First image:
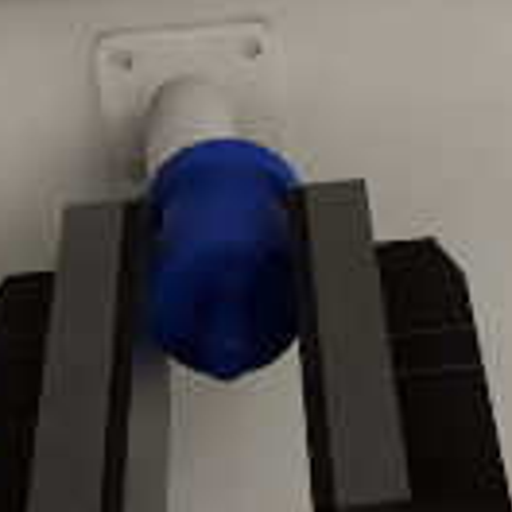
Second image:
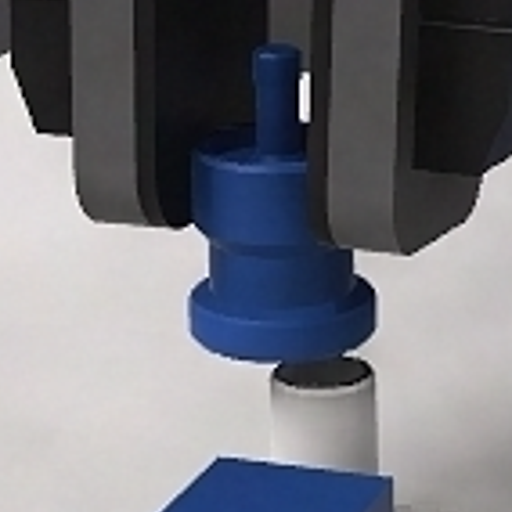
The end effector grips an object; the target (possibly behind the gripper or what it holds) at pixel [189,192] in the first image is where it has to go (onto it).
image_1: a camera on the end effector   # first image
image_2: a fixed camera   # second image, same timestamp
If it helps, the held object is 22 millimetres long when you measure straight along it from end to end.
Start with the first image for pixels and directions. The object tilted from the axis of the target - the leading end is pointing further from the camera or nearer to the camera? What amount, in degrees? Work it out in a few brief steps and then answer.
If it were straight, the object would be seen about 31° from end-on
It's seen about 32° from end-on
Its rear end leans 32 - 31 = 1° further from the camera, so its leading end points nearer to the camera
Answer: 1 deg nearer
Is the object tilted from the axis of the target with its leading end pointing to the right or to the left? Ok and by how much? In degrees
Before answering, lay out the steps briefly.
Leading end at (225, 207)
20 mm back along its center line: (225, 344)
If it were straight, that would be at (227, 342)
The difference has a component of 2.0 px to the left
At about 12.45 px/mm, that's 2.0 / 12.45 = 0.2 mm
Its rear end leans asin(0.2 / 20) = 1° that way, so its leading end points to the right
Answer: 1 deg right
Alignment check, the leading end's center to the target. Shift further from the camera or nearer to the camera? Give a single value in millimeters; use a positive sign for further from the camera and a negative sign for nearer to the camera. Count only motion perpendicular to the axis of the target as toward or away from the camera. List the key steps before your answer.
The first image: leading end at (225, 207), target at (189, 192)
The second image: leading end at (283, 332), target at (322, 371)
Let g be the gap along the axis, d the offset away from the first image's camera, and s the offset to the right in the first image
s ≈ 3.2 mm
In the first image it looks 1.3 mm out along the axis: 0.52 g + 0.86 d - 0.01 s = 1.3
In the second image it looks 3.1 mm out along the axis: 0.93 g + 0.32 d + 0.16 s = 3.1
Solving: g = 2.8 mm, d = -0.2 mm
Answer: 0.2
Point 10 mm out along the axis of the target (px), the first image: (189, 254)
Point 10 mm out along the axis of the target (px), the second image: (318, 249)
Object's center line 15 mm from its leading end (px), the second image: (278, 145)
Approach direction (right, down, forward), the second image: [0.01, 0.93, 0.36]
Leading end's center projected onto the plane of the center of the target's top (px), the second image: (284, 366)
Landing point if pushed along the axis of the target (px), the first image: (225, 190)
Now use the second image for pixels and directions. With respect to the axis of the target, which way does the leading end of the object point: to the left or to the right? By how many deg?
1 deg left
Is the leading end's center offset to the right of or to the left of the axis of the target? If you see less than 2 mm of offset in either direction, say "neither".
Left
